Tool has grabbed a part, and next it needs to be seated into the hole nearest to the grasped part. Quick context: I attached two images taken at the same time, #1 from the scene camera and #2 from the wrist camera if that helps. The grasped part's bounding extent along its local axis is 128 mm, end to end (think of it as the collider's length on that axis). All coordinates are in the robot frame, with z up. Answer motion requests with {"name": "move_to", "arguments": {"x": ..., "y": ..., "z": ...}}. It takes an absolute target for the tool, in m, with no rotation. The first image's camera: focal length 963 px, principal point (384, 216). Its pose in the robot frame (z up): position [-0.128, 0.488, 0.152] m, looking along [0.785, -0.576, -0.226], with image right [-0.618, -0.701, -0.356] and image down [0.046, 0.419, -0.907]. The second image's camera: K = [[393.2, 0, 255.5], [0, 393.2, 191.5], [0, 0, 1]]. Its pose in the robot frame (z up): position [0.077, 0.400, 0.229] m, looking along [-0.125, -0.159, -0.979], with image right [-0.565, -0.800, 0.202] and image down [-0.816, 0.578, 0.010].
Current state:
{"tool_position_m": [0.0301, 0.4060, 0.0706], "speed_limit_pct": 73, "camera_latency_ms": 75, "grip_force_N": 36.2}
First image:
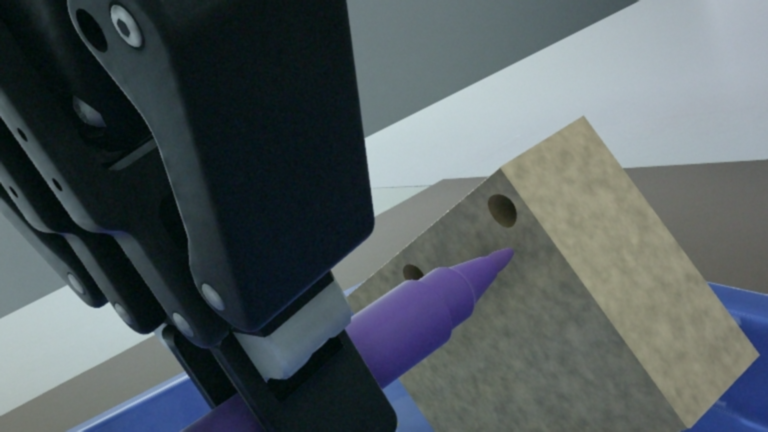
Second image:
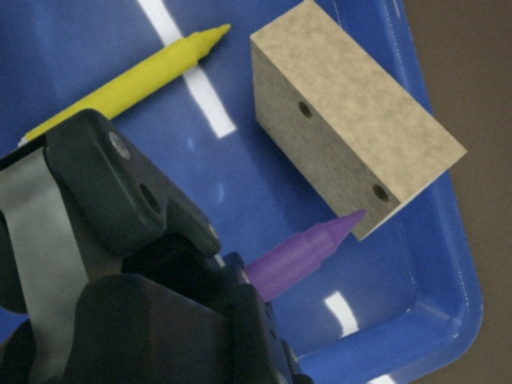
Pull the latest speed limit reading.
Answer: 73%

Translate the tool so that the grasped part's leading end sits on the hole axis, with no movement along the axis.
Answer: {"name": "move_to", "arguments": {"x": 0.0346, "y": 0.4060, "z": 0.0783}}
